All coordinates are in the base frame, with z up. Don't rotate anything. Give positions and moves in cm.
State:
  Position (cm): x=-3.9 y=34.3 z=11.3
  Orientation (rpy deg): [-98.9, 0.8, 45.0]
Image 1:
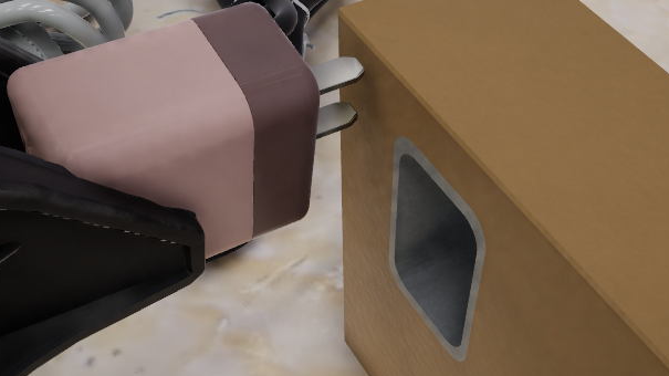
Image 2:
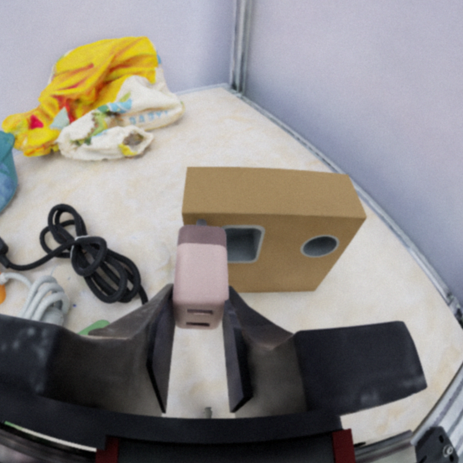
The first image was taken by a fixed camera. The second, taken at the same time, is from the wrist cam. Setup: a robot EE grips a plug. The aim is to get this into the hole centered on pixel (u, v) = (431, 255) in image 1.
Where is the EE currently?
x=-3.9 y=34.3 z=11.3
